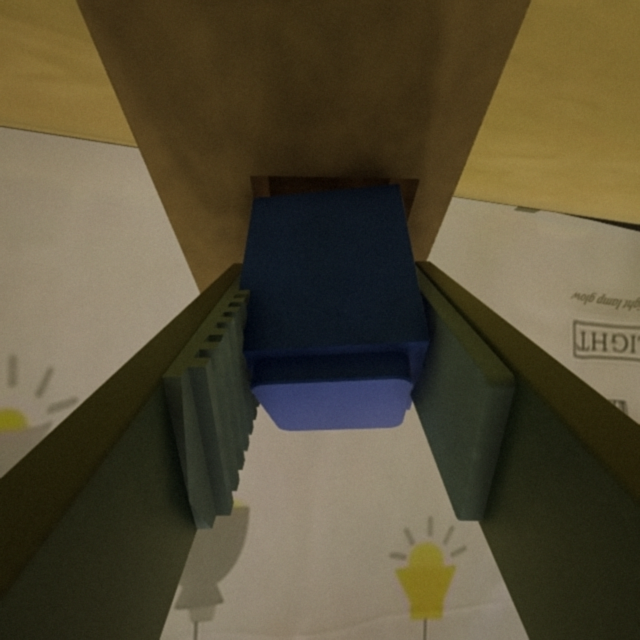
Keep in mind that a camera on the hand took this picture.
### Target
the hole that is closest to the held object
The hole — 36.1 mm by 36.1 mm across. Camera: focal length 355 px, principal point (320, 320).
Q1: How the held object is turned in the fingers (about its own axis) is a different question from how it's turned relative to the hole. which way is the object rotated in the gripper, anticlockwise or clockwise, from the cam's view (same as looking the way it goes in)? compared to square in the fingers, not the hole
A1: anticlockwise

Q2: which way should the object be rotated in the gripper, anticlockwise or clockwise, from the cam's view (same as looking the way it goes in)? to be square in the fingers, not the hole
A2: clockwise

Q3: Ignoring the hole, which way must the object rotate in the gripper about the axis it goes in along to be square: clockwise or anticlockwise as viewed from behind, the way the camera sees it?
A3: clockwise

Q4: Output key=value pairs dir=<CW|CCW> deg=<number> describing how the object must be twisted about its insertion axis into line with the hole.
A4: dir=CW deg=8.0

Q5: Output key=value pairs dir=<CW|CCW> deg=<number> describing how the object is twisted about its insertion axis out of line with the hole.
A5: dir=CCW deg=8.0

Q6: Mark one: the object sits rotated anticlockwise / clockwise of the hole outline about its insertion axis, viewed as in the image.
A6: anticlockwise
